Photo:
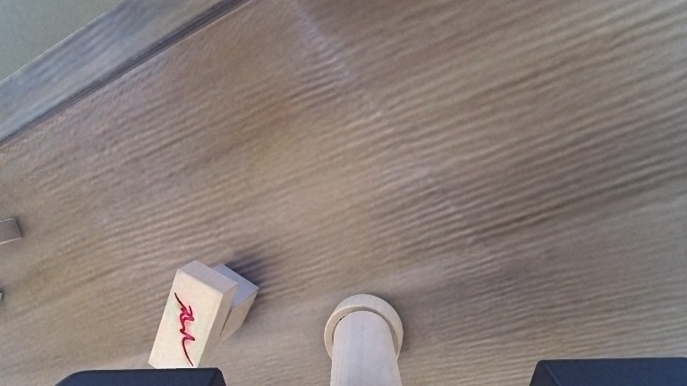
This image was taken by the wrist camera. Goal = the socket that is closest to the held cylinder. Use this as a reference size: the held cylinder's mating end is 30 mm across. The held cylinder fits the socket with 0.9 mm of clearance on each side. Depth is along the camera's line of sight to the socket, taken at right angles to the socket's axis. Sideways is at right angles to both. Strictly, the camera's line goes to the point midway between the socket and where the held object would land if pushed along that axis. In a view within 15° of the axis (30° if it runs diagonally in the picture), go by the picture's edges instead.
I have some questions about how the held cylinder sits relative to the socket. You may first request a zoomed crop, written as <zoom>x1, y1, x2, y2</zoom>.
<zoom>270, 226, 430, 386</zoom>
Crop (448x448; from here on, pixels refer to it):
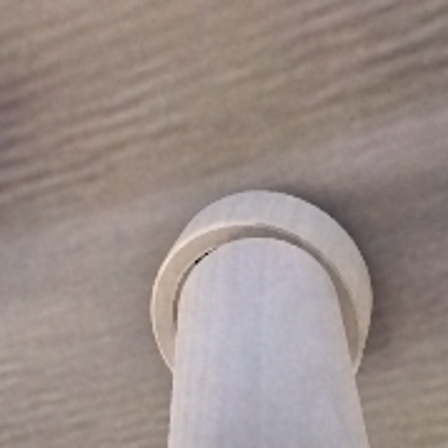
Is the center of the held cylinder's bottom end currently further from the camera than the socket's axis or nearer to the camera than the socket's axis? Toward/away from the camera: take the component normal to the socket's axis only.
Nearer
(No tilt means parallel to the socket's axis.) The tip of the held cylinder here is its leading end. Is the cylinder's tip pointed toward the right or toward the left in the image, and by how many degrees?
Toward the left, 14°
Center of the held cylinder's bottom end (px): (258, 312)
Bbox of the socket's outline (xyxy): [170, 243, 340, 406]
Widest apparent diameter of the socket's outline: 178 px
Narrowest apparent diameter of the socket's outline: 153 px
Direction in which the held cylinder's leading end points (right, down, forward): [0.02, -0.16, 0.99]
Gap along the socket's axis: 0.53 cm
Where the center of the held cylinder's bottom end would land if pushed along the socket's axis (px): (264, 298)
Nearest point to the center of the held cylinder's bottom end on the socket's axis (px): (247, 340)
